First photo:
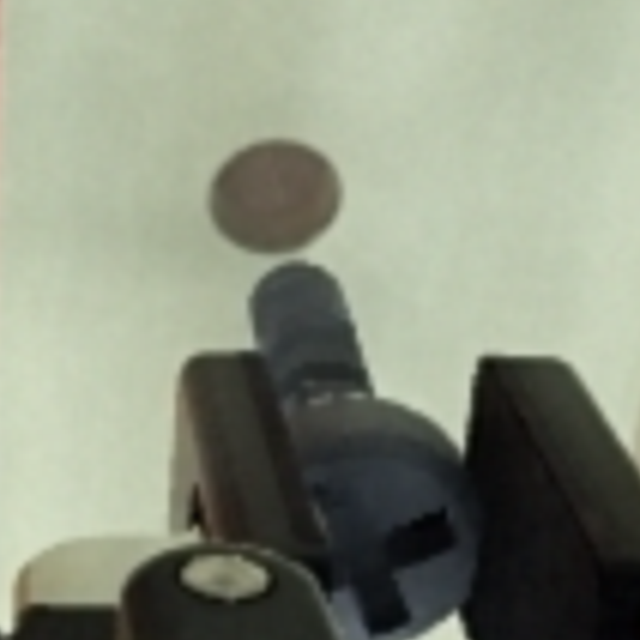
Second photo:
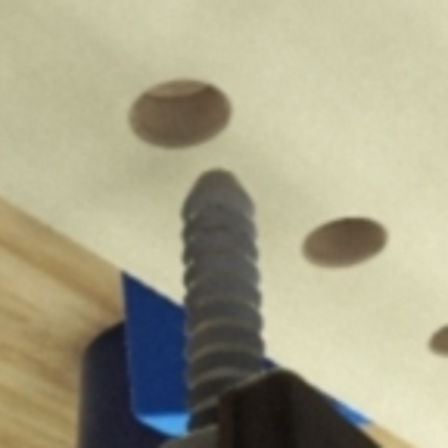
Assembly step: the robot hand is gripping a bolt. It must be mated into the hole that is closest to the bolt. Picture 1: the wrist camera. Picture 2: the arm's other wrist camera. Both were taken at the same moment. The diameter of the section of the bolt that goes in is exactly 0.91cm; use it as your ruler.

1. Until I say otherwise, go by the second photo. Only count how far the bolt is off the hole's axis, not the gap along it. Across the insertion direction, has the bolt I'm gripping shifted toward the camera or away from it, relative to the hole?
It has shifted away from the camera.
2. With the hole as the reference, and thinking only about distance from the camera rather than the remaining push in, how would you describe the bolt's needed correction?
Closer to the camera
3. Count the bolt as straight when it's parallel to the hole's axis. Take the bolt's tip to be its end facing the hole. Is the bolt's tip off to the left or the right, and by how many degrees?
The right, 4°
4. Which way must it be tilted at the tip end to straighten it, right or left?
left
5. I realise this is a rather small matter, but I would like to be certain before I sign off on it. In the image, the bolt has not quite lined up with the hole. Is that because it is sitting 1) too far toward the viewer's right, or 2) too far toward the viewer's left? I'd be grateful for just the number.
1
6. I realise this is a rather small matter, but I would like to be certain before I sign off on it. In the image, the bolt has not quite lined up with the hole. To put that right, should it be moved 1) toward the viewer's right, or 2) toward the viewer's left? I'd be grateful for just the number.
2
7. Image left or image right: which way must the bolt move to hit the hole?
Image left
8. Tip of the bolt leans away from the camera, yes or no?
Yes
